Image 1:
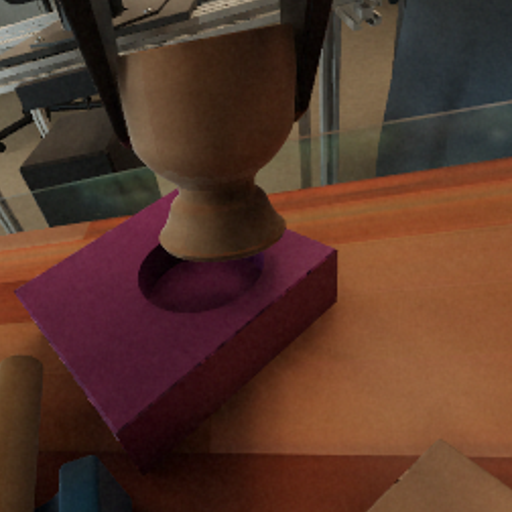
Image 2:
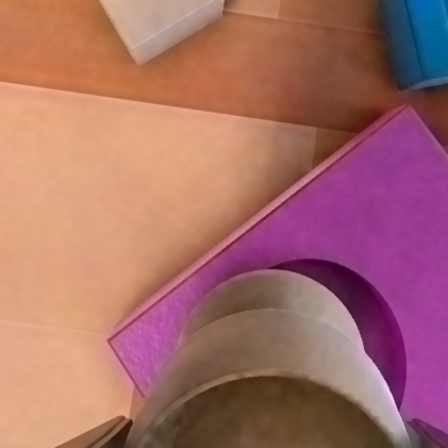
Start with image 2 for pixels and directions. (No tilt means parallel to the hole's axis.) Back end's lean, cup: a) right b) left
b
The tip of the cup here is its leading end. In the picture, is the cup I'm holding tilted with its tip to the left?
No
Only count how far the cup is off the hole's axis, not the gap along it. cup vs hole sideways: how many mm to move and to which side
10.3 mm, right
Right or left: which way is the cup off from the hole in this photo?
It's off to the left.
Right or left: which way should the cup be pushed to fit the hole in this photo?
It should be pushed to the right.
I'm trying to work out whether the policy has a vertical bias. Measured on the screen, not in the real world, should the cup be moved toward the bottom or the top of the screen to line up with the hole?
Bottom
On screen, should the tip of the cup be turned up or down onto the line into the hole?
down
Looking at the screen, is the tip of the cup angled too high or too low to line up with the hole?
Too high
